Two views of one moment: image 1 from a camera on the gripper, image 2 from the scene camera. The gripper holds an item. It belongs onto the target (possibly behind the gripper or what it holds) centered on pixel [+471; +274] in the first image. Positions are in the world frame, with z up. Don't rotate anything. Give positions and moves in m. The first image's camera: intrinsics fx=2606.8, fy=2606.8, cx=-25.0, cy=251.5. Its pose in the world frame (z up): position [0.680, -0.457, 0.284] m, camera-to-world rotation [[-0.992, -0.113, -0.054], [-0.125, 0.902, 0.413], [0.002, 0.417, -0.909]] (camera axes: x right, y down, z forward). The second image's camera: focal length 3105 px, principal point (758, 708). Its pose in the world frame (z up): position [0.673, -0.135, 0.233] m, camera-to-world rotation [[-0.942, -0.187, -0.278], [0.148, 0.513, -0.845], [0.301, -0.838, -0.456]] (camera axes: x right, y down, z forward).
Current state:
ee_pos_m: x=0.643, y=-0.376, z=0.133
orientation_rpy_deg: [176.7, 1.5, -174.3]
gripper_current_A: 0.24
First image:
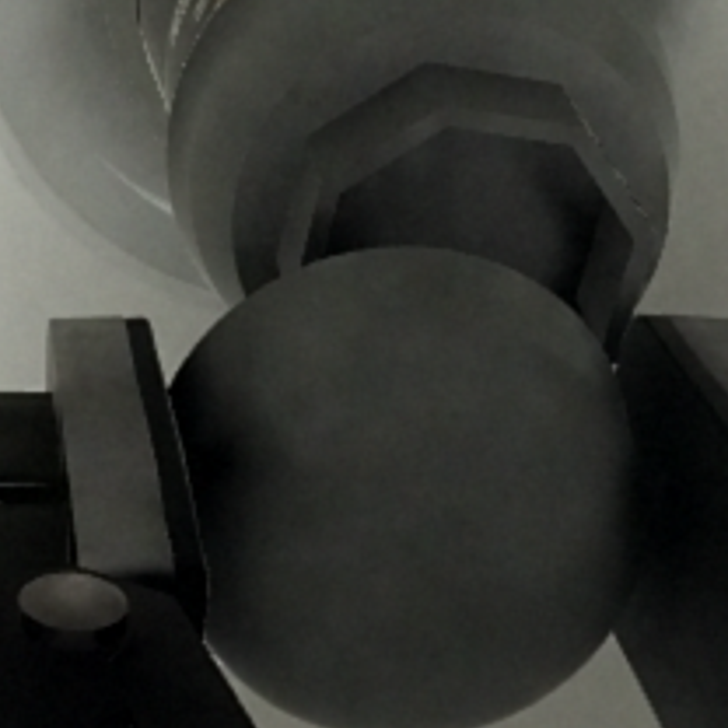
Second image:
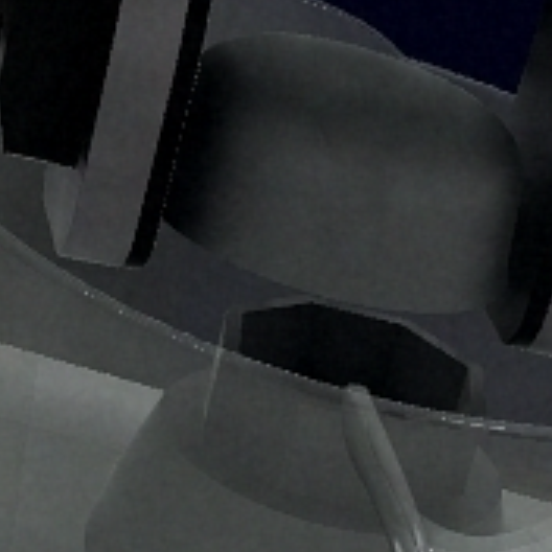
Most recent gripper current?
0.24 A
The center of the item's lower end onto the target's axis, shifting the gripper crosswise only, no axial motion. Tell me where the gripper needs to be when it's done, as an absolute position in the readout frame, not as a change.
x=0.637, y=-0.384, z=0.133
